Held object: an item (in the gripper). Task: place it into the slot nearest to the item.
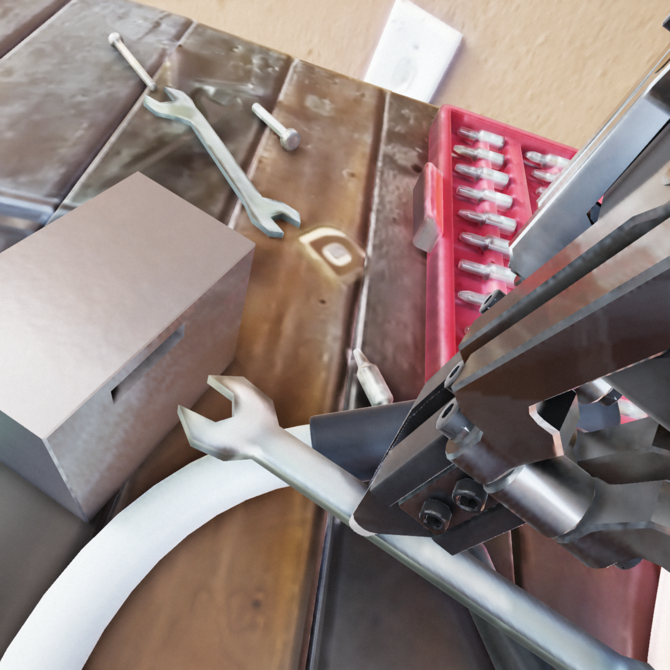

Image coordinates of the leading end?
[193, 392]

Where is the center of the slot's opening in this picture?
[150, 361]

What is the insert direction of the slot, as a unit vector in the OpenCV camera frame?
[-0.84, -0.53, 0.10]

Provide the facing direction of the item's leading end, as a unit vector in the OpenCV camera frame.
[-0.83, -0.54, 0.13]

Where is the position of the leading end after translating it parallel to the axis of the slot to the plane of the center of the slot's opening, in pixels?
[152, 365]

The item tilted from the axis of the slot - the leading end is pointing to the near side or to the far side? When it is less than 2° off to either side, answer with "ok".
ok

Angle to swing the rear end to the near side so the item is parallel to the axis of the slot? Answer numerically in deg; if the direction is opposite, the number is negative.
-2

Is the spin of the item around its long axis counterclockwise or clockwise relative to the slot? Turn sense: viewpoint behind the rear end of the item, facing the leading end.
clockwise

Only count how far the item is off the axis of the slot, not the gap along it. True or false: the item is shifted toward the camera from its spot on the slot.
False

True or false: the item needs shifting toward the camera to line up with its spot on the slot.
True

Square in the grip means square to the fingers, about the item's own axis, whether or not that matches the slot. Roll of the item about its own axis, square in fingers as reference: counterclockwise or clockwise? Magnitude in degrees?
0°

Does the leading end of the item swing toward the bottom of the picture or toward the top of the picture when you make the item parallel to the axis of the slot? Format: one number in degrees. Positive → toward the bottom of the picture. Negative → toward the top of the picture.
1

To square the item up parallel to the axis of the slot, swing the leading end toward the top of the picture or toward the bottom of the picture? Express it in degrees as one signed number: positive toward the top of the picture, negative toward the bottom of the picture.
-1
